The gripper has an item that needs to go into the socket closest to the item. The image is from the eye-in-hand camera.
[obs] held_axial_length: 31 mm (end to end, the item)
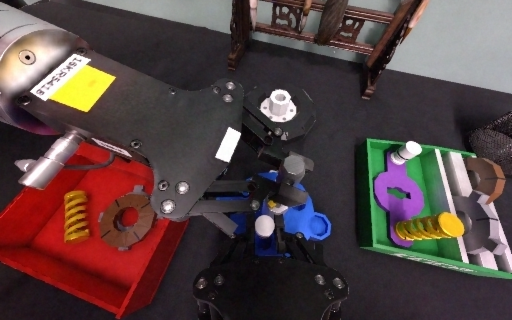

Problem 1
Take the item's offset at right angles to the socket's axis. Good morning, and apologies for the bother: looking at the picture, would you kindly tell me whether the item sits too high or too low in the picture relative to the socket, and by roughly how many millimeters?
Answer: Too high, by 9.9 mm
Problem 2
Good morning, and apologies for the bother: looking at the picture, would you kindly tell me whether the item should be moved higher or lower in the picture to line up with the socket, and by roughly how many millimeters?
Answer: Lower, by 9.9 mm
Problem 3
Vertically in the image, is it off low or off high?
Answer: High
